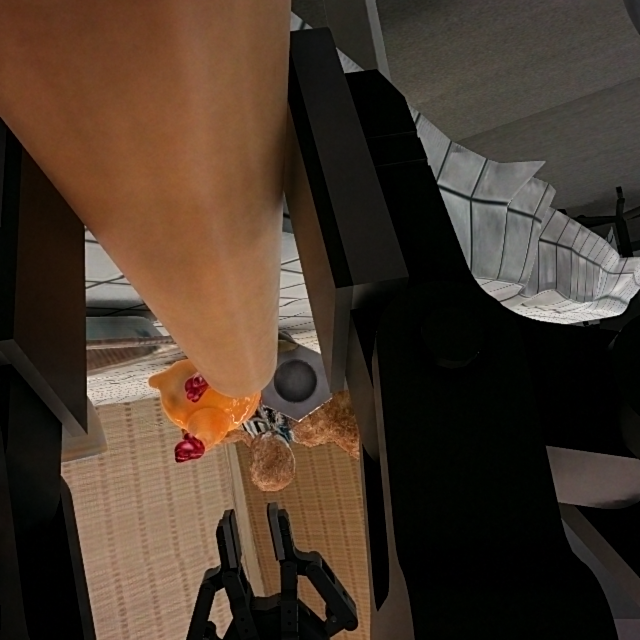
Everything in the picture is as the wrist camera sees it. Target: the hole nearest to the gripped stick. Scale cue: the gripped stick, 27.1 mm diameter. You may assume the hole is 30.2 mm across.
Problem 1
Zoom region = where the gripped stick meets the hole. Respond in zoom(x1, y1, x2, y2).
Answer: zoom(170, 290, 390, 510)
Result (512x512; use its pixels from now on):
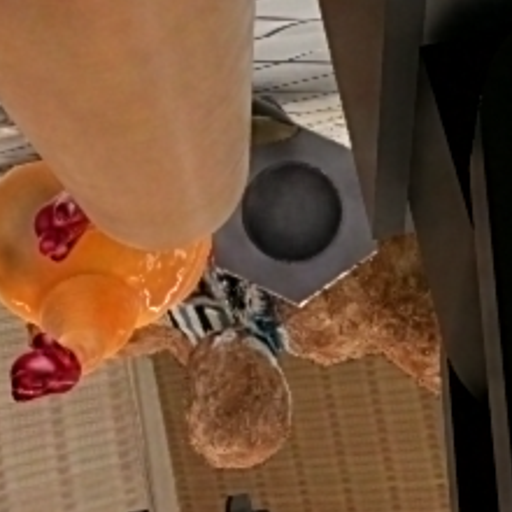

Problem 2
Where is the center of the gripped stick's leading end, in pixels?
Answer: (160,163)

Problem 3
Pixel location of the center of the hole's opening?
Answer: (291,211)

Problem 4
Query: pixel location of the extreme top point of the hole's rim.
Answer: (291,160)

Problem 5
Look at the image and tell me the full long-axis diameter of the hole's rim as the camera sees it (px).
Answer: 101

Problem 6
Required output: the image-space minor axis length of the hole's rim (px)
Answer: 100

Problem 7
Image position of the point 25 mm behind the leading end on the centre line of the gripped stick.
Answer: (151,135)

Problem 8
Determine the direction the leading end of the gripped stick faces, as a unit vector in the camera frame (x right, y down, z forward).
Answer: [-0.07, 0.21, 0.98]

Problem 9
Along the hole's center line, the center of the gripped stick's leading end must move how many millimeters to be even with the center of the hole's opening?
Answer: Unclear when looking along the axis: about 206 to 256 mm. A side view would settle it.

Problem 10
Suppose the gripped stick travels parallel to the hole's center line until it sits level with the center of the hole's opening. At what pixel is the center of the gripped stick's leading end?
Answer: (270,201)

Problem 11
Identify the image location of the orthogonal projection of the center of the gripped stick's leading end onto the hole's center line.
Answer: (202,182)

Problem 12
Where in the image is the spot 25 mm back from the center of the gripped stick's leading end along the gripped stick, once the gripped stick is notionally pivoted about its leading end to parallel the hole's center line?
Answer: (135,154)

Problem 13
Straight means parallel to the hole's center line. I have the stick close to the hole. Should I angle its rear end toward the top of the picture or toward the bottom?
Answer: Bottom

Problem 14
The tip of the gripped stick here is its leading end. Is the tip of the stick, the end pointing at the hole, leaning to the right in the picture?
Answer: No

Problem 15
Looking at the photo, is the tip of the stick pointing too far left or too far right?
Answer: It's pointing too far left.

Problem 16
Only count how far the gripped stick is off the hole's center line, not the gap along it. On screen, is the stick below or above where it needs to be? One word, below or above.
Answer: above

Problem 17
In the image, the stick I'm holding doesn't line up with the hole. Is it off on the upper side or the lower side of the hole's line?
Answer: upper

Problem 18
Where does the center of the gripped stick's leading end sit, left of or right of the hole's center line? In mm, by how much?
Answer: 6.5 mm left
